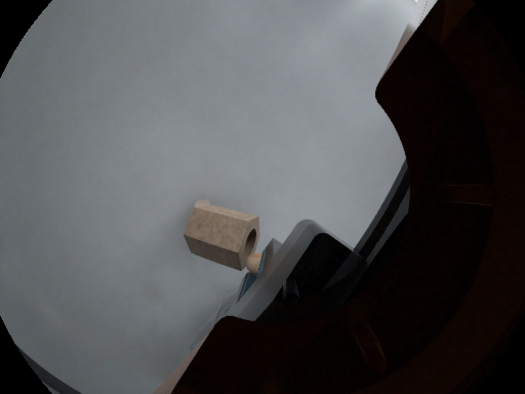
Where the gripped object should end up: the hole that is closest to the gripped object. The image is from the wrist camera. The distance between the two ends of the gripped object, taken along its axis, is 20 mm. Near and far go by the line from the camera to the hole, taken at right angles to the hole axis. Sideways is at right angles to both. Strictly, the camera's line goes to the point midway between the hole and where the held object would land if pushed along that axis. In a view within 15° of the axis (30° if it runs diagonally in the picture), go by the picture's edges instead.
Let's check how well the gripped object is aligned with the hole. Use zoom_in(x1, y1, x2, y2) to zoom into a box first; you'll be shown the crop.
zoom_in(210, 190, 320, 300)
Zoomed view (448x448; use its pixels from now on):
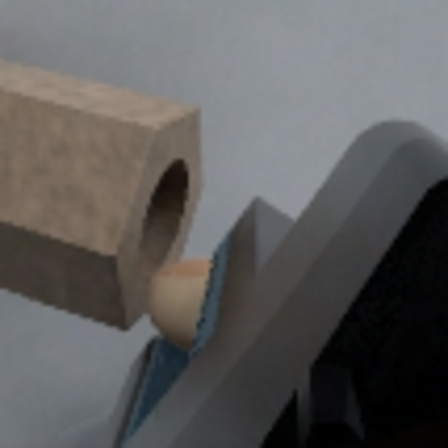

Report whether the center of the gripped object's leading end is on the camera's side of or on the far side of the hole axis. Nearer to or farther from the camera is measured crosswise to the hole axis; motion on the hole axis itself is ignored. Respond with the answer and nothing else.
camera's side
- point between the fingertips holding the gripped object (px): x=266, y=335
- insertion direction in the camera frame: [-0.94, -0.18, 0.29]
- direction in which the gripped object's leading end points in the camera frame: [-0.93, -0.18, 0.33]

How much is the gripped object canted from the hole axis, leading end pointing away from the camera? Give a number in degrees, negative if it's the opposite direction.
+2

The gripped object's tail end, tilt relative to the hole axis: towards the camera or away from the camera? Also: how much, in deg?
2° towards
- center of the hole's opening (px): x=164, y=217
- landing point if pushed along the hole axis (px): x=128, y=282
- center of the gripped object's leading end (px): x=149, y=288
